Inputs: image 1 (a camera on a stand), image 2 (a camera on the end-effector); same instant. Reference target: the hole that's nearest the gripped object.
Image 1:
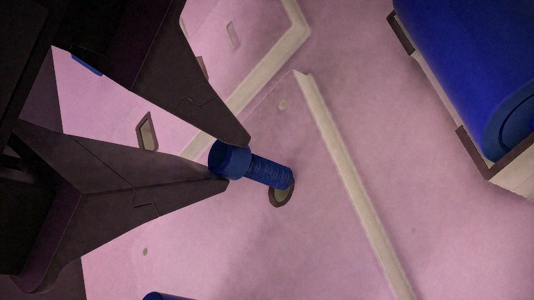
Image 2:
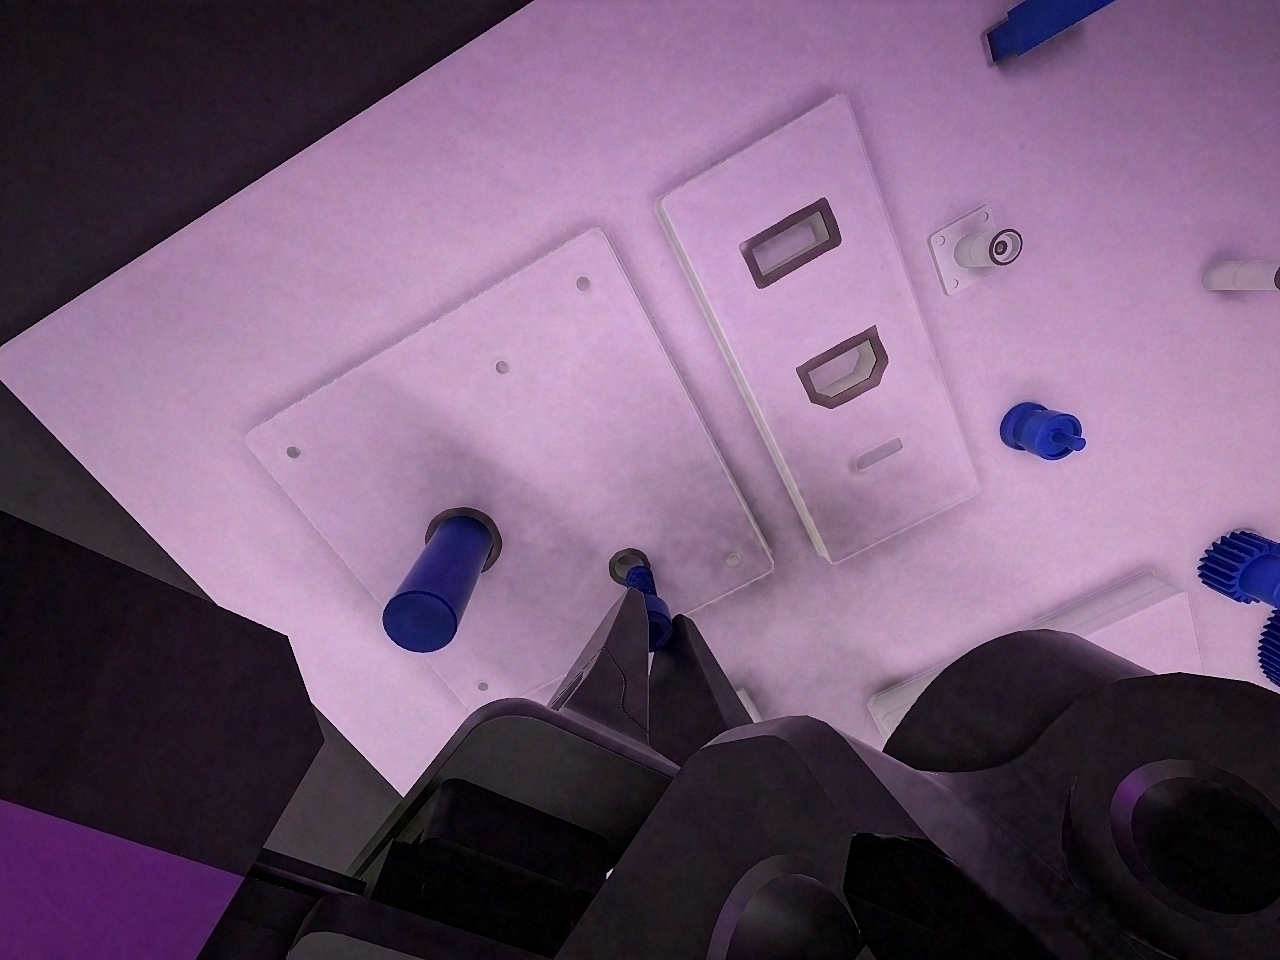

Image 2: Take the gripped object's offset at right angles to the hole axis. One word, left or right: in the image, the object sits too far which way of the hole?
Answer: right
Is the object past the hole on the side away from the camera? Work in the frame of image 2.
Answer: Yes
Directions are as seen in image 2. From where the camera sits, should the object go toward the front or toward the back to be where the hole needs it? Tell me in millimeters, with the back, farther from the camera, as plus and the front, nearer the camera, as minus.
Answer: -2.9 mm
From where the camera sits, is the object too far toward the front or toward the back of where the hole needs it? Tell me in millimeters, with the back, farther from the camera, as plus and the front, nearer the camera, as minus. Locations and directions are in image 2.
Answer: +2.9 mm
